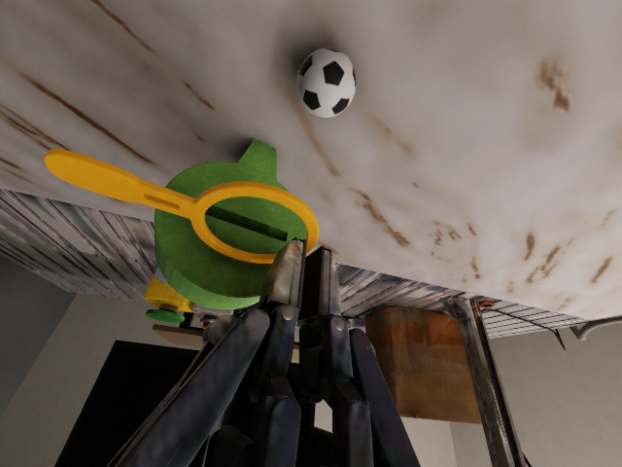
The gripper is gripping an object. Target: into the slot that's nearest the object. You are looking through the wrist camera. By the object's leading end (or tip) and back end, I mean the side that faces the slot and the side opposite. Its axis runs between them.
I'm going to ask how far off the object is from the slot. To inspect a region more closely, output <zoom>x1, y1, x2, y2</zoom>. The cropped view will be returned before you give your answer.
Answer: <zoom>120, 160, 340, 380</zoom>
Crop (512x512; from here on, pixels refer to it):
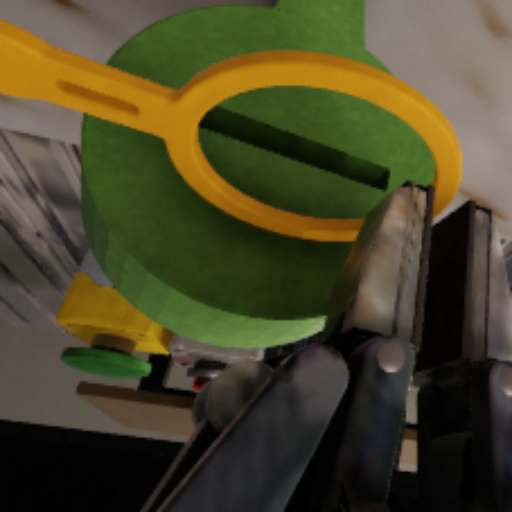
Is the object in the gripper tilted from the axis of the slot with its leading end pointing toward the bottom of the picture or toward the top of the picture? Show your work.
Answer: Leading end at (277, 226)
50 mm back along its center line: (353, 113)
If it were straight, that would be at (348, 131)
The difference has a component of 19.7 px toward the top of the picture
At about 4.42 px/mm, that's 19.7 / 4.42 = 4.5 mm
Its back end leans asin(4.5 / 50) = 5° that way, so its leading end points toward the bottom of the picture
Answer: down
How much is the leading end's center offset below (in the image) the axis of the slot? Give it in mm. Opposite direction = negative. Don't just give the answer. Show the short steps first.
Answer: Leading end at (277, 226), slot at (287, 144)
Gap along the axis ≈ 3.0 mm
Pushed straight in, it lands at (274, 230)
Its miss has a component of 87.3 px toward the bottom of the picture
Scale that way ≈ 3.33 px/mm
Offset = 87.3 / 3.33 = 26.2 mm
Answer: 26.2
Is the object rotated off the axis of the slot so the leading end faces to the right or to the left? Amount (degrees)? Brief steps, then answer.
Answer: Leading end at (277, 226)
50 mm back along its center line: (353, 113)
If it were straight, that would be at (348, 131)
The difference has a component of 4.1 px to the right
At about 5.22 px/mm, that's 4.1 / 5.22 = 0.8 mm
Its back end leans asin(0.8 / 50) = 1° that way, so its leading end points to the left
Answer: 1 degree left
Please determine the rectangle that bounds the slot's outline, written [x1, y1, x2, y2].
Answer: [164, 90, 390, 192]
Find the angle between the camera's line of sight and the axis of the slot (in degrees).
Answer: 33
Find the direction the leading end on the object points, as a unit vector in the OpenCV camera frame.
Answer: [-0.50, 0.50, 0.71]
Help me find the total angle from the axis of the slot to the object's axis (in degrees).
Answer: 5
